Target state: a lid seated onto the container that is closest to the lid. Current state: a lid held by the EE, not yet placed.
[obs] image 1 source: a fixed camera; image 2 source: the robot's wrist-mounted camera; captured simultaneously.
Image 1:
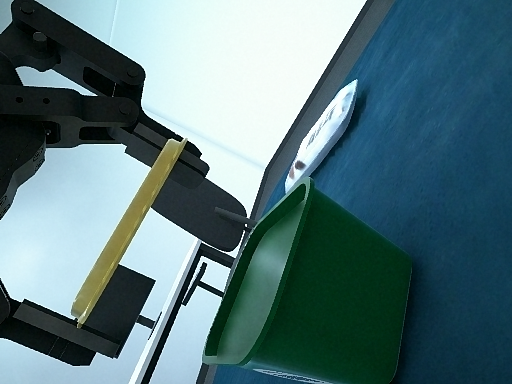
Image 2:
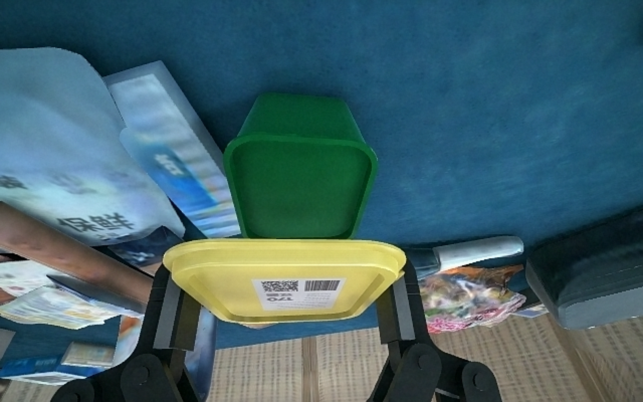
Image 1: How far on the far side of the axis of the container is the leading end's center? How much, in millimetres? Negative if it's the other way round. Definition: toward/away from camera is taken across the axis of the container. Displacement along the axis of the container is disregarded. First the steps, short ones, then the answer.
Image 1: leading end at [131, 236], container at [250, 274]
Image 2: leading end at [292, 287], container at [301, 204]
Let g be the gap along the axis, d the offset away from image 1's camera, and s the offset downward in image 1
s ≈ 6.1 mm
In image 1 it looks 52.2 mm out along the axis: 0.98 g + 0.19 d = 52.2
In image 2 it looks 34.2 mm out along the axis: 0.78 g - 0.6 d - 0.17 s = 34.2
Solving: g = 51.6 mm, d = 8.4 mm
Final answer: 8.4
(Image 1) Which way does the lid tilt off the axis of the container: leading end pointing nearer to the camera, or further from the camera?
further
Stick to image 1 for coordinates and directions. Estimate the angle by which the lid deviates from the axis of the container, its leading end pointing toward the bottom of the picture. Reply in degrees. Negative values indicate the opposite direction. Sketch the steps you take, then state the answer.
Leading end at [131, 236]
10 mm back along its center line: [109, 225]
If it were straight, that would be at [109, 226]
The difference has a component of 1.1 px toward the top of the picture
At about 2.46 px/mm, that's 1.1 / 2.46 = 0.4 mm
Its tail end leans asin(0.4 / 10) = 2° that way, so its leading end points toward the bottom of the picture
Final answer: 2
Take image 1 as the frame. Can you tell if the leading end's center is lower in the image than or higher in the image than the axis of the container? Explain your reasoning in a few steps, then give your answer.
Leading end at [131, 236], container at [250, 274]
Gap along the axis ≈ 51.6 mm
Pushed straight on, it lands at [241, 286]
Its miss has a component of 14.6 px toward the bottom of the picture
Scale that way ≈ 2.39 px/mm
Offset = 14.6 / 2.39 = 6.1 mm
Final answer: lower
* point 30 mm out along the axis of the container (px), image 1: [185, 244]
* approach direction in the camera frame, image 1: [0.89, 0.43, 0.11]
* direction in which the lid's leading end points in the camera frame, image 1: [0.84, 0.49, 0.23]
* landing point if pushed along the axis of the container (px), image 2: [294, 193]
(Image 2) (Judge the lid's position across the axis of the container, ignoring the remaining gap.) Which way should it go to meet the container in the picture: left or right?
Right
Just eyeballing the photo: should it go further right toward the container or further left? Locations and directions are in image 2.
It should go further right.
